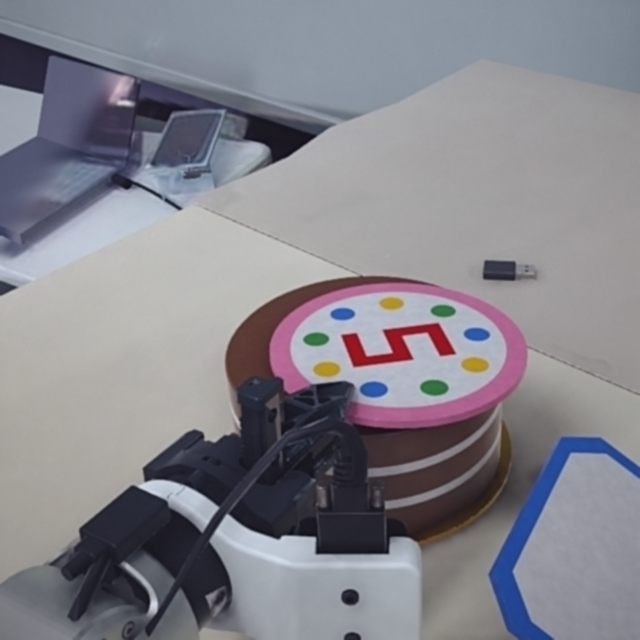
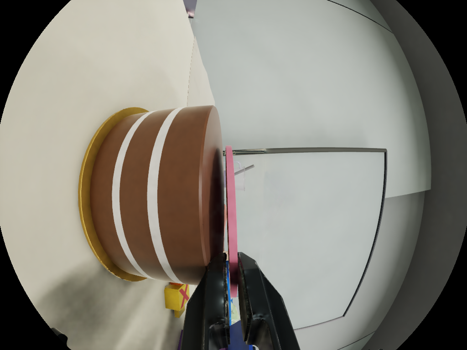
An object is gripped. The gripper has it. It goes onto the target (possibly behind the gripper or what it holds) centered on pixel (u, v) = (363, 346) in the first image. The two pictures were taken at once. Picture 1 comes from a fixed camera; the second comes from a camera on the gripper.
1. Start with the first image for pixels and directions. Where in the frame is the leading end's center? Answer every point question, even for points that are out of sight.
(397, 351)
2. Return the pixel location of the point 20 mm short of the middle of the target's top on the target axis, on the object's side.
(361, 313)
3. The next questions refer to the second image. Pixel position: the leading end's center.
(227, 221)
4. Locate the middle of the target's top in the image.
(218, 195)
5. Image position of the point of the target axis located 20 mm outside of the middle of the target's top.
(243, 195)
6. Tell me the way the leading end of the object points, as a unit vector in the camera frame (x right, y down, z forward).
[-1.00, 0.02, -0.05]
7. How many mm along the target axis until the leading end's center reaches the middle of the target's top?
6.4 mm
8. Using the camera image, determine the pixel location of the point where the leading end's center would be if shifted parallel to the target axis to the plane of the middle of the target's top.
(219, 221)
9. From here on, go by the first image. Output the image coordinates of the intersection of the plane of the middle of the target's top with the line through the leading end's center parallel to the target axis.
(397, 361)
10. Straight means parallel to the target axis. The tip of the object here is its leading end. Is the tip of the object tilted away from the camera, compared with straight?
No
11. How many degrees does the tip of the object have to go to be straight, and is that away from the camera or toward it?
3°, away from the camera
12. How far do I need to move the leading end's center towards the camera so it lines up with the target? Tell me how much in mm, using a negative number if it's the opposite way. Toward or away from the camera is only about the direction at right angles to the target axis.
-14.3
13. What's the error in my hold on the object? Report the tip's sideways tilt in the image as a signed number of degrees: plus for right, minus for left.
-2°
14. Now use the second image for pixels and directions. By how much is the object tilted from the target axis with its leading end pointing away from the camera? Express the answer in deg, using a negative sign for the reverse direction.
-3
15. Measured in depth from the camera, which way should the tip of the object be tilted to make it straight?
Away from the camera
